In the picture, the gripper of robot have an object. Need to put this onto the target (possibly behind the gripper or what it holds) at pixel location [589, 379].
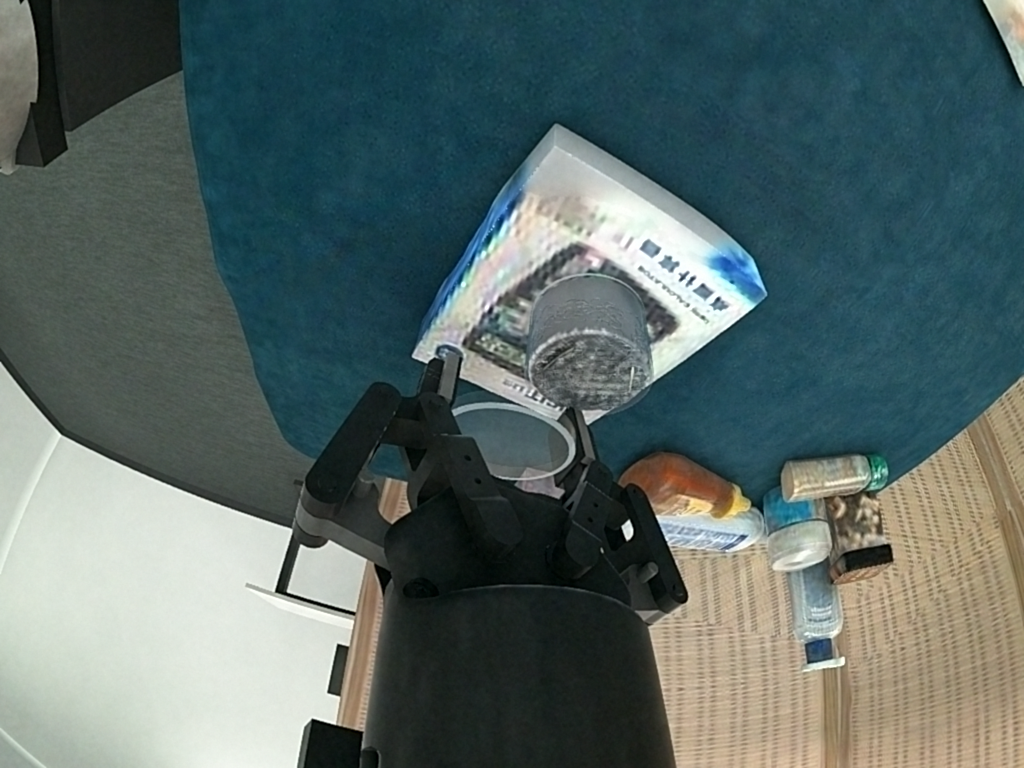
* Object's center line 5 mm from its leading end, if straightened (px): [505, 443]
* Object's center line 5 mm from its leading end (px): [505, 443]
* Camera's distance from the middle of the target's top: 19.6 cm
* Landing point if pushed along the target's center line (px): [512, 391]

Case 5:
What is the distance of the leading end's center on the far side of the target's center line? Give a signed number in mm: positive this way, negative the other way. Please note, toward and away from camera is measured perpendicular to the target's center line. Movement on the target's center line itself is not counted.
11.7

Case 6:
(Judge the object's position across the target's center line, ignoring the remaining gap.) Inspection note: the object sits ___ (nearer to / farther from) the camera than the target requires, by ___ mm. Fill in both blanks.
Farther from, 11.7 mm
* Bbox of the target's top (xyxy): [524, 332, 653, 417]

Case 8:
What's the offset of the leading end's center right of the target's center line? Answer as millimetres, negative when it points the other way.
-34.1
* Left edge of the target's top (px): [523, 375]
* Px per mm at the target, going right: 2.2
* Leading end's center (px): [507, 433]
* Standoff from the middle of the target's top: 23.5 mm
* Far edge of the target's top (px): [582, 417]
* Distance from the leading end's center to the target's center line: 36.1 mm
